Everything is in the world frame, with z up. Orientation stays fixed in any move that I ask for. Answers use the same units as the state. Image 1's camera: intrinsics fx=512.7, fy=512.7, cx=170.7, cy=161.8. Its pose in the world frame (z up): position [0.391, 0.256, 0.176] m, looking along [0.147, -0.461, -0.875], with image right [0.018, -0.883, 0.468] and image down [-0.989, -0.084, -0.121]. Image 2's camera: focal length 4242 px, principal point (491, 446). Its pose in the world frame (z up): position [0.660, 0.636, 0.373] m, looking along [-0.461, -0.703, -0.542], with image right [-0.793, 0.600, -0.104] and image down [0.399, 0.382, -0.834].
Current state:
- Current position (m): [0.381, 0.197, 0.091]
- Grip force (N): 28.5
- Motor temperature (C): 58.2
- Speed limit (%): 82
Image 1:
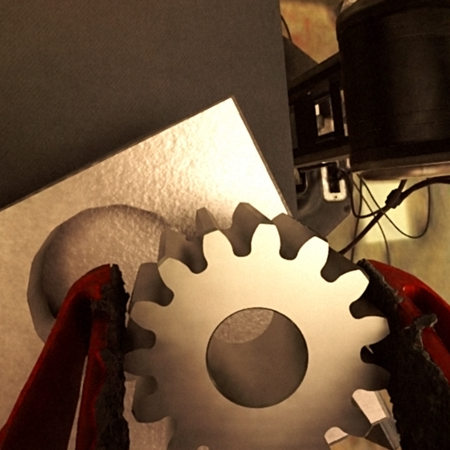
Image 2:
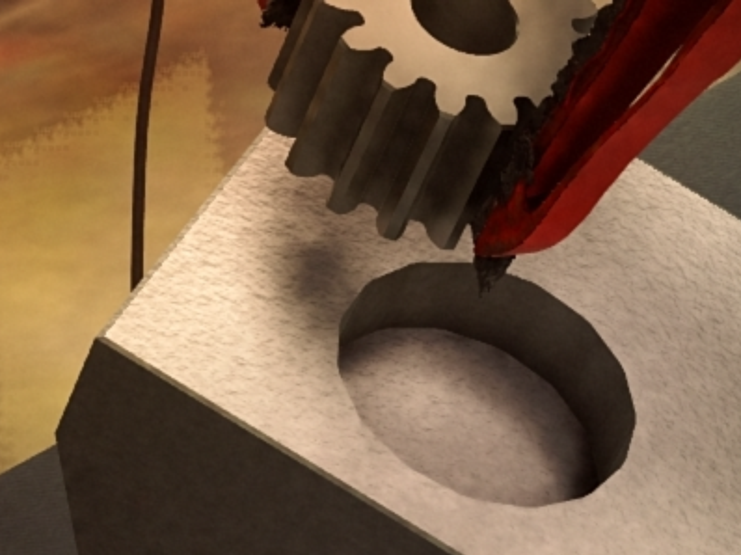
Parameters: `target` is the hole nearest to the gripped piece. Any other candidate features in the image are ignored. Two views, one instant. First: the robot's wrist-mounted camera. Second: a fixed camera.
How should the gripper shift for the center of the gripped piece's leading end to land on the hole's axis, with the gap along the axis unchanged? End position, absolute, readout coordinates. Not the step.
[0.375, 0.220, 0.077]
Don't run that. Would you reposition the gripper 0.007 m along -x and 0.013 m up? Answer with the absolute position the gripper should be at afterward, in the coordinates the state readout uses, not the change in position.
[0.374, 0.197, 0.104]
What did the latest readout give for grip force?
28.5 N
